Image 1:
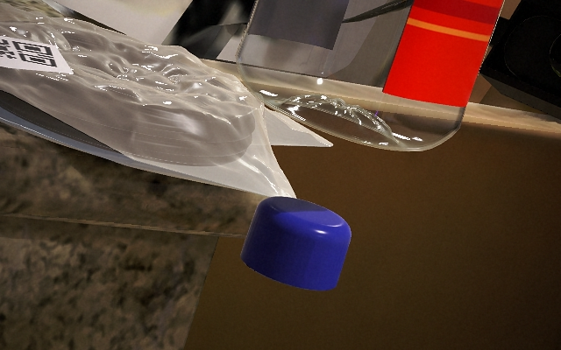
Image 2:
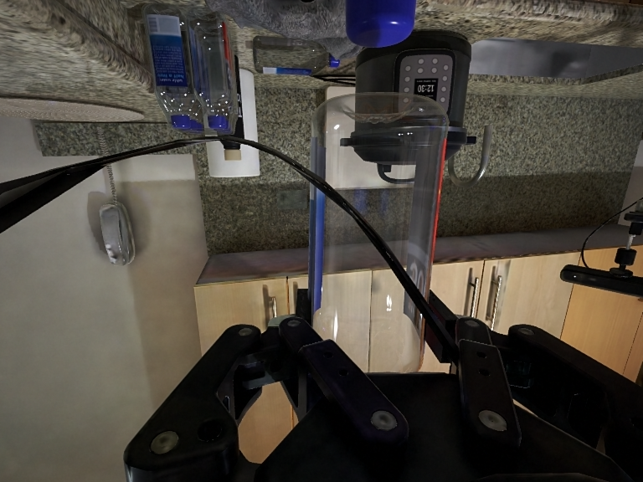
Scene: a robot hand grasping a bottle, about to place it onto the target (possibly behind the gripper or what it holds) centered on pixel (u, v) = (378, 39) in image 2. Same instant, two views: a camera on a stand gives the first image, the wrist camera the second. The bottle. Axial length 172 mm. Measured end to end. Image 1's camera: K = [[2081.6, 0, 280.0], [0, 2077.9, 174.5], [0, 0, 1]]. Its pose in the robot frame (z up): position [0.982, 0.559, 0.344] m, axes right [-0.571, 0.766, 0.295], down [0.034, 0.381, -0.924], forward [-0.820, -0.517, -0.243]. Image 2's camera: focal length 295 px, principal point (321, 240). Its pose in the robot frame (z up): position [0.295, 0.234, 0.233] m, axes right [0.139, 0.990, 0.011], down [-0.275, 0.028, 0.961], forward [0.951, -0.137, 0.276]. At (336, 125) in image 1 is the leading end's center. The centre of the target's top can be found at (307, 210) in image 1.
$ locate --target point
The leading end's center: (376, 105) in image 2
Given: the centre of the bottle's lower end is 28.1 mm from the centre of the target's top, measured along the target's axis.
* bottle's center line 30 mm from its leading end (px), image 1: (368, 32)
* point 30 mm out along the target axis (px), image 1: (337, 119)
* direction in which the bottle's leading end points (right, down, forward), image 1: [-0.32, 0.93, 0.17]
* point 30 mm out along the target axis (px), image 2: (376, 109)
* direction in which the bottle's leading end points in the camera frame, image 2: [0.03, -0.98, -0.21]
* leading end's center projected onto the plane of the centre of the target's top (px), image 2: (379, 38)
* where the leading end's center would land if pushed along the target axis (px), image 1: (309, 210)

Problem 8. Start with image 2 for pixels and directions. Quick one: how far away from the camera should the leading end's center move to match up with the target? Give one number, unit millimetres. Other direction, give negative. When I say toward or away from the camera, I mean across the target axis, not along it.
+0.8

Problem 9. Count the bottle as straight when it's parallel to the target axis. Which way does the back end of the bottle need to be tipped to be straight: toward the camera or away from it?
The back end needs to be tipped away from the camera.

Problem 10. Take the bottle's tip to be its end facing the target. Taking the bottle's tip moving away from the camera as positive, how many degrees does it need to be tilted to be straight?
-4°
